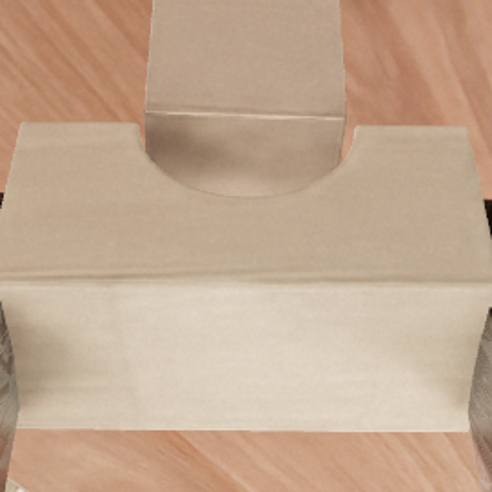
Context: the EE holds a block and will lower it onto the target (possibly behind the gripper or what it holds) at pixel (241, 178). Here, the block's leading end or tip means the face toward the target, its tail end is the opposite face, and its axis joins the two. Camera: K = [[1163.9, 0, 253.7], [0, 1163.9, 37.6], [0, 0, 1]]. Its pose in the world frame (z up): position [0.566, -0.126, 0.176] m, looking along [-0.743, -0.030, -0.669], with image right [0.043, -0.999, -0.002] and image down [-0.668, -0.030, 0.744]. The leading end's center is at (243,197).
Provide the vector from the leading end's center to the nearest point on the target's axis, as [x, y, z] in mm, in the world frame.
[-4.8, 0.1, 0.0]
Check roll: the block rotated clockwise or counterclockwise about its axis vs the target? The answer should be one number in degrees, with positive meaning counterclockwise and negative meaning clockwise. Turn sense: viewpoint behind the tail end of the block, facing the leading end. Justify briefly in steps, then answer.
Across its leading end, its midline runs from (31,195) to (454,199)
Matched to the target, that would run from (30,191) to (454,203)
So it's rolled about 1° counterclockwise
=> 1
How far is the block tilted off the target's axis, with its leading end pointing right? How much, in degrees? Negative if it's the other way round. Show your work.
Leading end at (243,197)
20 mm back along its center line: (242,307)
If it were straight, that would be at (242,323)
The difference has a component of 0.5 px right
At about 7.61 px/mm, that's 0.5 / 7.61 = 0.1 mm
Its tail end leans asin(0.1 / 20) = 0° that way
=> 0
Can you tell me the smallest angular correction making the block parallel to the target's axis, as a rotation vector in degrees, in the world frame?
[0, -11, 0]
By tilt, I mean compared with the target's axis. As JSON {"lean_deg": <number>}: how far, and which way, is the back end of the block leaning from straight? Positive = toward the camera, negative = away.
{"lean_deg": 11}
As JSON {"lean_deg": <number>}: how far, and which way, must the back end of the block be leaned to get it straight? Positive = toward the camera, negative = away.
{"lean_deg": -11}
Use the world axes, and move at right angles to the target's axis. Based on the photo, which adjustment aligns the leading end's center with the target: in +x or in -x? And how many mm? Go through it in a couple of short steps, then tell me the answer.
Move right ≈ -0.3 mm, along [0.03, -1.00, 0.00]
Move away from the camera ≈ 4.8 mm, along [-1.00, -0.03, 0.00]
x: -0.3 × 0.03 + 4.8 × -1.0 = -4.8 mm
=> -x, 4.8 mm
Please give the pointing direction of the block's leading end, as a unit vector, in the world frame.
[-0.19, 0.00, -0.98]
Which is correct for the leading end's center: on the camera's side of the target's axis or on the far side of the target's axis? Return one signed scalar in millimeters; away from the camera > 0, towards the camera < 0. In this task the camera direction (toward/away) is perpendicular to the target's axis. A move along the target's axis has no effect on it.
-4.8
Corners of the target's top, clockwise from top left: (141,113), (349,119), (330,235), (146,230)
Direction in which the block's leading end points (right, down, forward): [0.00, -0.60, 0.80]
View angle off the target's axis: 55°
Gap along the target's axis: 6.7 mm
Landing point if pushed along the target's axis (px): (243,159)
